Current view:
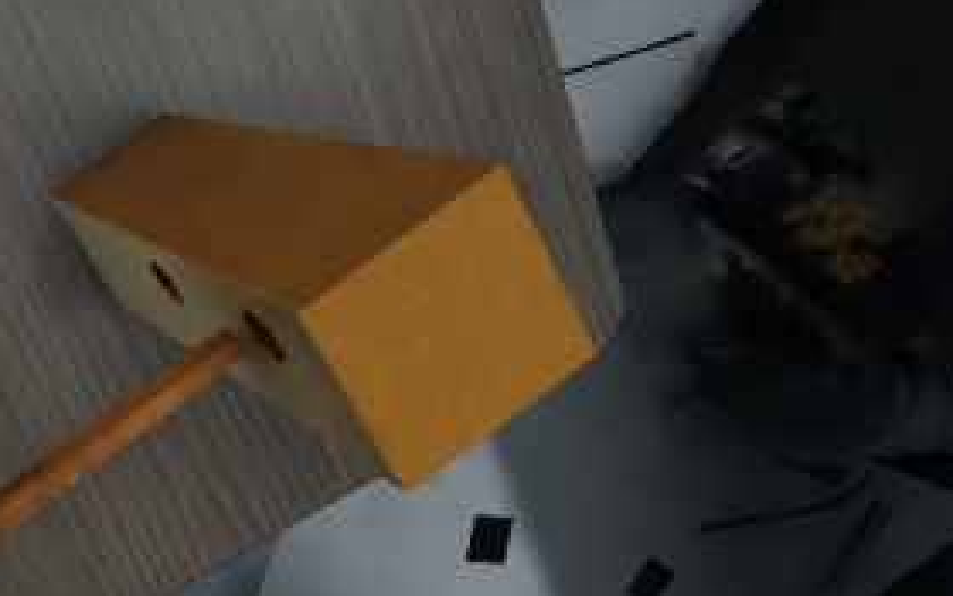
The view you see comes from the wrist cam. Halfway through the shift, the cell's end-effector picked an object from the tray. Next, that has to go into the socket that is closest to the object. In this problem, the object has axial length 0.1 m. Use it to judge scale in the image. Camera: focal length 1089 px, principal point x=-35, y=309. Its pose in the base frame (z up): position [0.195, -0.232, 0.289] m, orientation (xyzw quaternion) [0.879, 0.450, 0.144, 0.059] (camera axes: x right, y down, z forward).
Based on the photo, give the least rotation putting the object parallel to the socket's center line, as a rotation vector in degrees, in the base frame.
[3, 0, 1]

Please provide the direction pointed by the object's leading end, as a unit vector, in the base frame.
[0.02, 1.00, -0.05]

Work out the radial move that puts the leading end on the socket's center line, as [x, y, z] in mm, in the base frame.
[0.2, 0.0, 4.5]

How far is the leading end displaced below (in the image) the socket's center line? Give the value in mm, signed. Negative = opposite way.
-2.3

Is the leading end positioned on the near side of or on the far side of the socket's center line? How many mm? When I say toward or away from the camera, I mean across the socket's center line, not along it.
Hard to tell from this view: somewhere between 2.0 mm to the far side and 14.0 mm to the far side. A closer look or another angle would help.
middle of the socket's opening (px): x=263, y=336
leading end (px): x=236, y=340
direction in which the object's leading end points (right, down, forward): [0.81, -0.58, 0.08]
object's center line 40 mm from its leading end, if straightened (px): x=58, y=471
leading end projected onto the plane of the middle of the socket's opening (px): x=251, y=329
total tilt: 3°
